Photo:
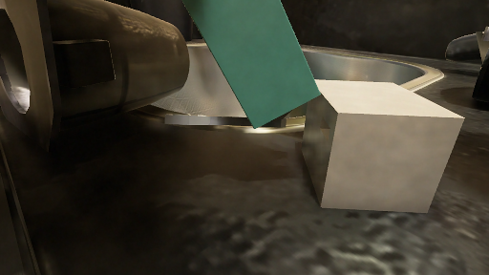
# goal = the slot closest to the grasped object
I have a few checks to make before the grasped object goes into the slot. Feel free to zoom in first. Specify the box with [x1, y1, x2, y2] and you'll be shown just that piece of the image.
[140, 10, 350, 220]
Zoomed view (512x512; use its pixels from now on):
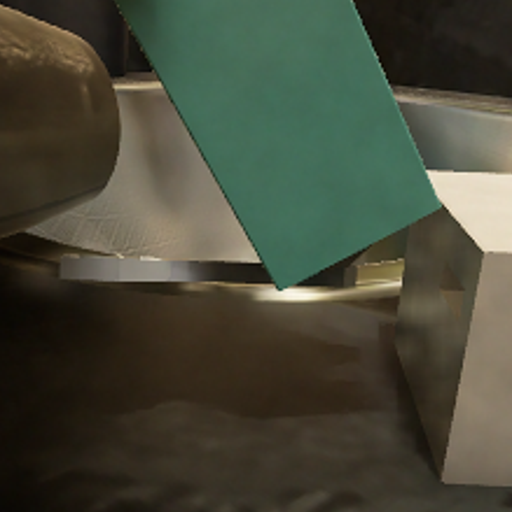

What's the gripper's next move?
Roll the grasped object 19° clockwise, as seen from its back end. Shift the grasped object 1.2 mm toward the bottom of the picture and 5.7 mm nearer to the camera. Then guide it straight in.

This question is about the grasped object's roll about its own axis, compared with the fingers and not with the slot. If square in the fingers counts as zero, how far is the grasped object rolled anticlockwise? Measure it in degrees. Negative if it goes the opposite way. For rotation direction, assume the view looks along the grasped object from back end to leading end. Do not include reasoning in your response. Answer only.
13
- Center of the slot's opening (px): [451, 289]
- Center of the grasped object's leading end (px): [355, 276]
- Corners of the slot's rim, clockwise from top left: [444, 258], [464, 288], [458, 322], [439, 289]
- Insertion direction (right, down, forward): [1.00, 0.04, -0.02]
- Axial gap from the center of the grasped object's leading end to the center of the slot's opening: 12.7 mm
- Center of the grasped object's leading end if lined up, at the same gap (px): [360, 285]
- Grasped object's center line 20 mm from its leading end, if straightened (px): [221, 270]
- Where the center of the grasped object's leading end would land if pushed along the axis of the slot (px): [441, 280]
